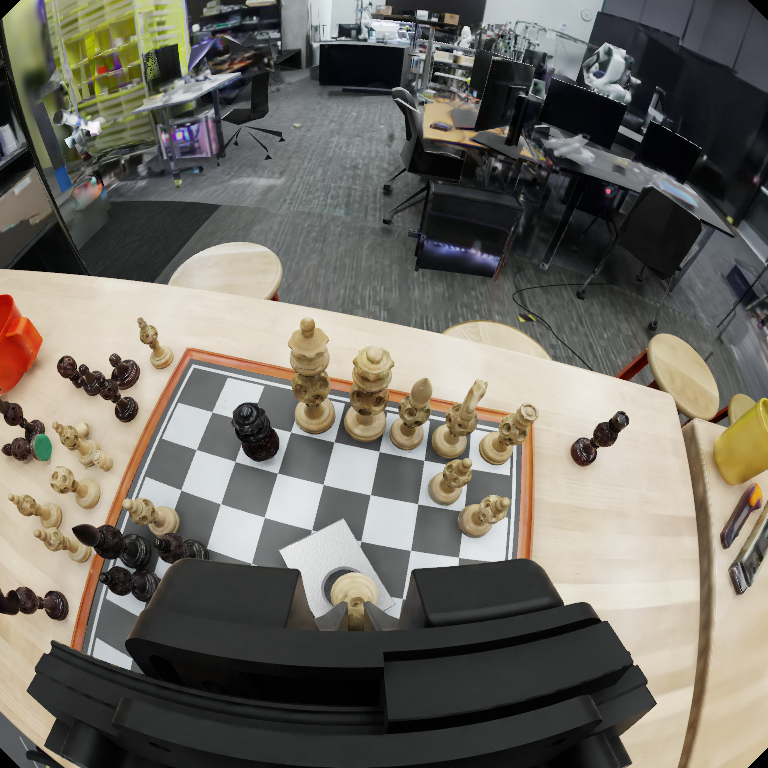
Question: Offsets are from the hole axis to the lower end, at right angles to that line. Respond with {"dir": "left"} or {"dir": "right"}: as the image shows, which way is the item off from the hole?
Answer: {"dir": "right"}

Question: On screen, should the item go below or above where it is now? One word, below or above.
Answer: above

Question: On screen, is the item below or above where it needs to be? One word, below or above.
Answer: below

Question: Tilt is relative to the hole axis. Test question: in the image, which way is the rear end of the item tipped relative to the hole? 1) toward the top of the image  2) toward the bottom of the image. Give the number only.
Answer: 2
